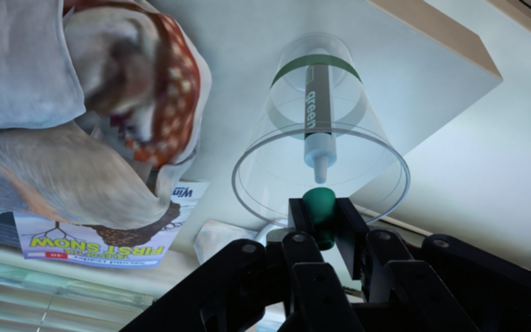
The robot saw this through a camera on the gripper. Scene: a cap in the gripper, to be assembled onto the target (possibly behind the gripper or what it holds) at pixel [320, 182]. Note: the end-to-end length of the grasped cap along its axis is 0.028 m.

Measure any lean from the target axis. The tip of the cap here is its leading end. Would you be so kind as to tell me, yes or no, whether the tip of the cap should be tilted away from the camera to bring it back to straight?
No

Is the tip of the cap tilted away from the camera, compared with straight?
Yes

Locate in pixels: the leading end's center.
(317, 197)

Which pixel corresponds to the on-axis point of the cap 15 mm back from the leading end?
(320, 222)

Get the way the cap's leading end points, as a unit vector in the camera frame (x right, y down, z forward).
[0.01, -0.73, 0.69]

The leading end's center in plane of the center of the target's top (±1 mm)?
no

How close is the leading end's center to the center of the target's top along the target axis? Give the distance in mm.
8.3 mm

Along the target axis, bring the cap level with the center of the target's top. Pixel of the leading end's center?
(317, 184)

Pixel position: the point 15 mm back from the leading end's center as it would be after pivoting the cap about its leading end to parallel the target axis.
(318, 223)

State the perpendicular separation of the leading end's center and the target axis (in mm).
1.9
